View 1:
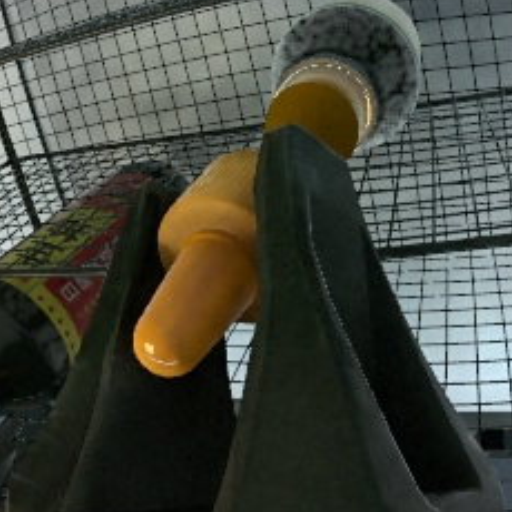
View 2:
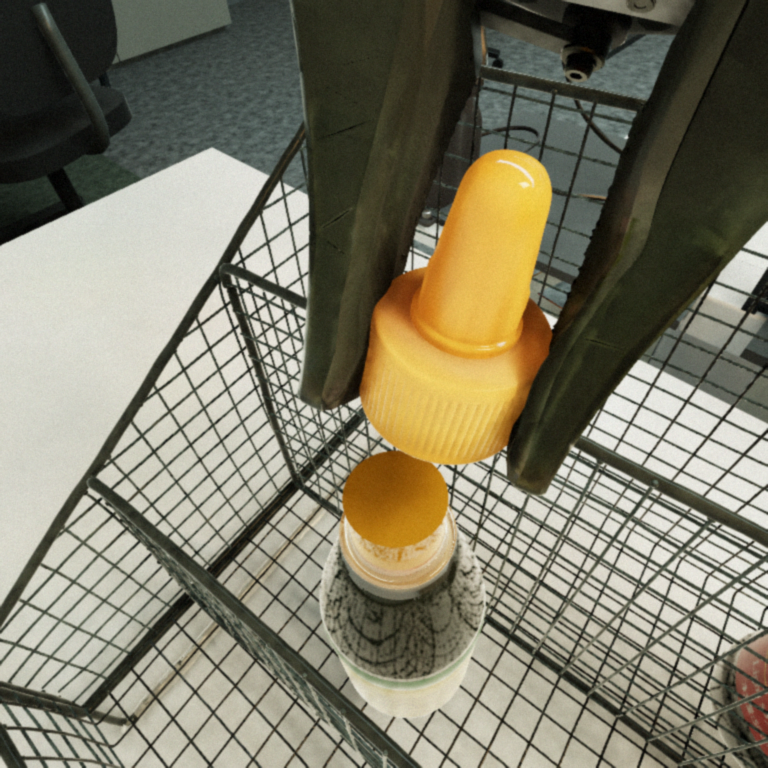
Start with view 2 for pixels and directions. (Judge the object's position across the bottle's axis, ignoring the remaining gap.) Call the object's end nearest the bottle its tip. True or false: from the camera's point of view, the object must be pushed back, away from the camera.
False

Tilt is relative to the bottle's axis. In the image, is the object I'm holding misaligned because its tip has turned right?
No

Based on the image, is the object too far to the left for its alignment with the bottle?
No

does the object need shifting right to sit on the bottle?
no

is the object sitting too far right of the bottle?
yes
